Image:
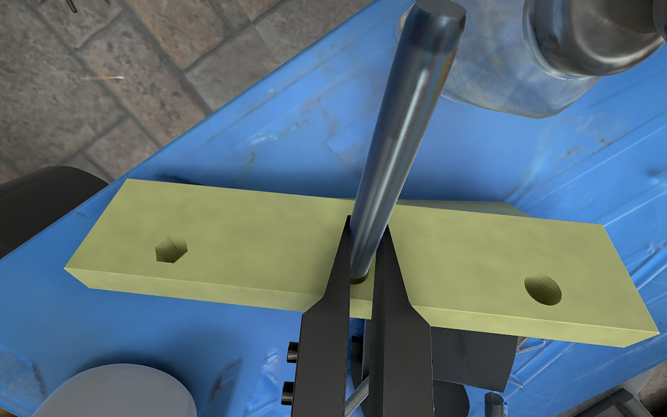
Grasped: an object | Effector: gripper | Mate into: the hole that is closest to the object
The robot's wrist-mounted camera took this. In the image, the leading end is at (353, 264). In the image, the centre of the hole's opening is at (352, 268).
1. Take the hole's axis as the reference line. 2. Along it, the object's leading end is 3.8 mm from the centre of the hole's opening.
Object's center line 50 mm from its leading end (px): (384, 175)
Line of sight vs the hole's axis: 29 degrees
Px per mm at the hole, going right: 2.5
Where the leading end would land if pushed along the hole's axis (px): (353, 269)
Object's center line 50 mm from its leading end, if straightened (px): (368, 173)

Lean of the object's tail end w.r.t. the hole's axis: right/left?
Right

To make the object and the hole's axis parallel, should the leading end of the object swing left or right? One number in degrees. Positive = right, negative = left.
5

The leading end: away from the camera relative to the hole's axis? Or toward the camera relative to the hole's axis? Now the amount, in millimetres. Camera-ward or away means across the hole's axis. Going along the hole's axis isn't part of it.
Toward, 0.5 mm
